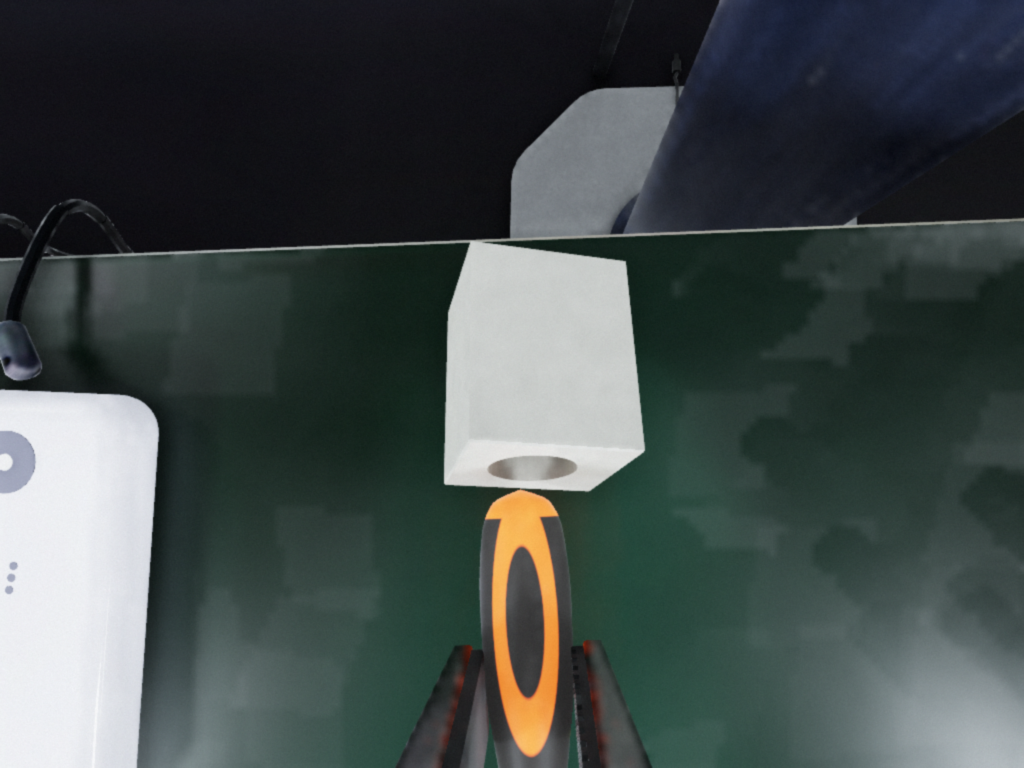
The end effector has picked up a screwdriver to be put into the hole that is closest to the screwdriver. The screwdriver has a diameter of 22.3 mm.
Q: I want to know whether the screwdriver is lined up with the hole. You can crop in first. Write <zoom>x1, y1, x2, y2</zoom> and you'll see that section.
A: <zoom>140, 198, 710, 768</zoom>
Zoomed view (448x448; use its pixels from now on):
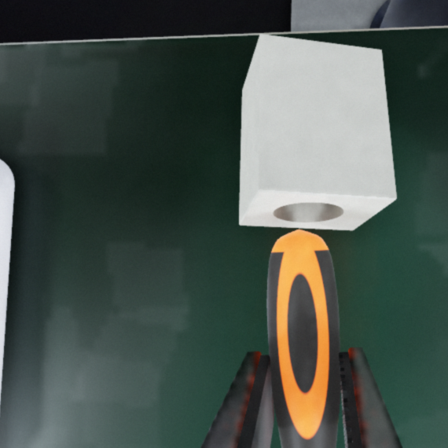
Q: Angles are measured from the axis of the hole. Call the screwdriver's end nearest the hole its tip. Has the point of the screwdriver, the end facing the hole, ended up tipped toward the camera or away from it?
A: Toward the camera
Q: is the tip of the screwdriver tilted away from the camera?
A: no
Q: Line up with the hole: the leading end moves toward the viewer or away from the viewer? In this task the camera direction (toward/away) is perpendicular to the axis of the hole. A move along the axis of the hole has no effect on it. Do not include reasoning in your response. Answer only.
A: away
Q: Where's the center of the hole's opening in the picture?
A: (308, 212)
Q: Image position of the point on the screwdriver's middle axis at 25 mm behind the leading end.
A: (302, 310)
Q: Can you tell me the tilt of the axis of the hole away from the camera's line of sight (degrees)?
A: 73.9
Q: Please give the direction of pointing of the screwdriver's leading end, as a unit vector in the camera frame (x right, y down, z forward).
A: [-0.04, -0.98, 0.20]
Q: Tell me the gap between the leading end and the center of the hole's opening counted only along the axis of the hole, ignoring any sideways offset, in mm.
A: 6.1
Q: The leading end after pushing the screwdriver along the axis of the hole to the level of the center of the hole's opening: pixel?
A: (298, 210)
